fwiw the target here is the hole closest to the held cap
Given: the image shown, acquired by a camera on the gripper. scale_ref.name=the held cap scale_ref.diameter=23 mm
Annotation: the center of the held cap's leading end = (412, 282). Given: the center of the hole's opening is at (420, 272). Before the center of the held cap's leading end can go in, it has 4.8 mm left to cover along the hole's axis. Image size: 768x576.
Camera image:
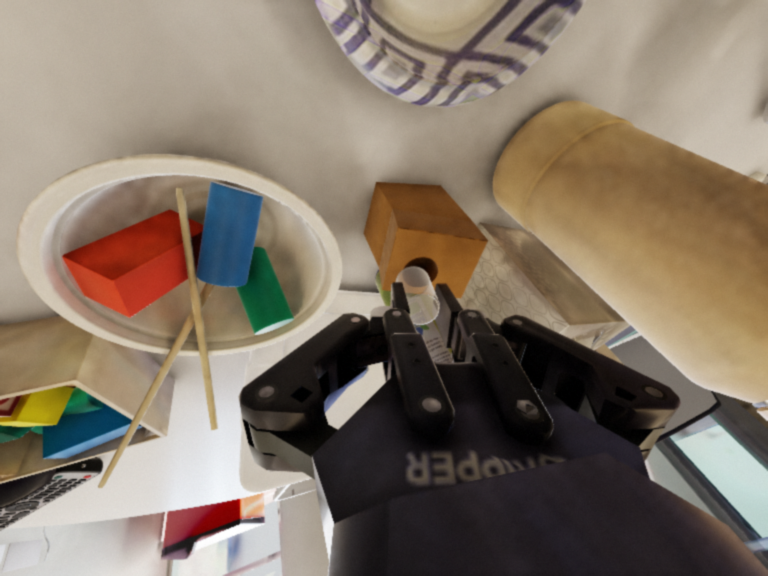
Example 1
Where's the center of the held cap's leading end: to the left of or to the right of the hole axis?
left
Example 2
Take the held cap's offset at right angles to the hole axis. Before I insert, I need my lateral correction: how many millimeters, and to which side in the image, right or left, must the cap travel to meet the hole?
6.9 mm, right
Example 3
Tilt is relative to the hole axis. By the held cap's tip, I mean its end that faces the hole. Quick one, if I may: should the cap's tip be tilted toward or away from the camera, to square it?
Toward
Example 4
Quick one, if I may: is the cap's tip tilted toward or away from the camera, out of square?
Away
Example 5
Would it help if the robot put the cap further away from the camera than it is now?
No
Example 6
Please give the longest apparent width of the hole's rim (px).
37 px
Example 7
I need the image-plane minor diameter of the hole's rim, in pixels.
29 px
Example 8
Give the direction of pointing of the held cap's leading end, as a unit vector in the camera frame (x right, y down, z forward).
[-0.05, -0.44, 0.90]
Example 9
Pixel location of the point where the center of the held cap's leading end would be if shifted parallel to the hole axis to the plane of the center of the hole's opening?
(411, 278)
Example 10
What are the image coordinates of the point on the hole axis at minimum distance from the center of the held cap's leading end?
(421, 276)
